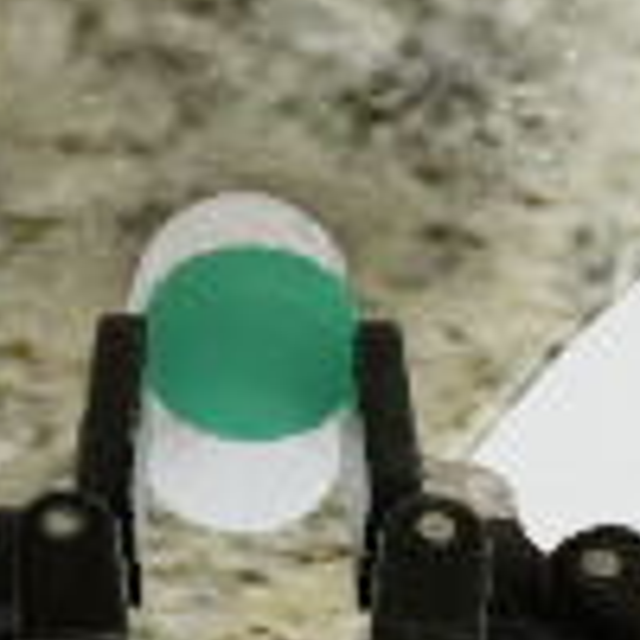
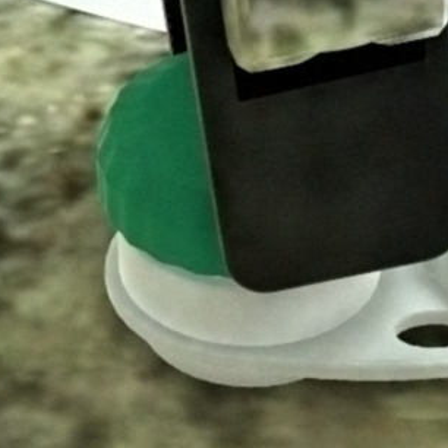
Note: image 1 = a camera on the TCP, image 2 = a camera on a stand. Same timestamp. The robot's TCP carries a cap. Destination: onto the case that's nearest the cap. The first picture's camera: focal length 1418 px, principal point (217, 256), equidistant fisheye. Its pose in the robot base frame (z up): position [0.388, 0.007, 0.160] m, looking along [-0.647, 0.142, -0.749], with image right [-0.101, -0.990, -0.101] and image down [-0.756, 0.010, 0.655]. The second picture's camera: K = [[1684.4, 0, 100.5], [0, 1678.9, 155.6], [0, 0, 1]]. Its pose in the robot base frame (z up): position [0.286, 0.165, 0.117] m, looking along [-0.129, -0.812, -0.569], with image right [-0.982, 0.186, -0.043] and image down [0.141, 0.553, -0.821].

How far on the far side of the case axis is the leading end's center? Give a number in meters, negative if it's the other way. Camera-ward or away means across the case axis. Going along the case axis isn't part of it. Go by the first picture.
+0.0008

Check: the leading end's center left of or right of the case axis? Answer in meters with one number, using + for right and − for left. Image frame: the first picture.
+0.0021

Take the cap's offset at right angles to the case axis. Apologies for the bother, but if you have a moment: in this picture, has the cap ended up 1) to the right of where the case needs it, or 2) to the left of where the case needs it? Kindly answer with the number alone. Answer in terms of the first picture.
1

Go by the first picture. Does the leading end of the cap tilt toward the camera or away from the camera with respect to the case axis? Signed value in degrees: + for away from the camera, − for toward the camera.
+1

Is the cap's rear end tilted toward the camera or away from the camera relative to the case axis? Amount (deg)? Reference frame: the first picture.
Toward, 1°
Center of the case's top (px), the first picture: (239, 319)
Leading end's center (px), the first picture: (252, 329)
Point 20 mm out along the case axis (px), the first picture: (225, 423)
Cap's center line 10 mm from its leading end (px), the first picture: (248, 378)
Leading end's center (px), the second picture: (255, 186)
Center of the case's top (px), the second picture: (249, 204)
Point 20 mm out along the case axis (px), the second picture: (250, 34)
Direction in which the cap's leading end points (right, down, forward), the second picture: [0.06, 0.83, 0.55]
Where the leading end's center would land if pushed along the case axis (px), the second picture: (255, 191)
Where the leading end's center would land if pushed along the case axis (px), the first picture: (253, 325)
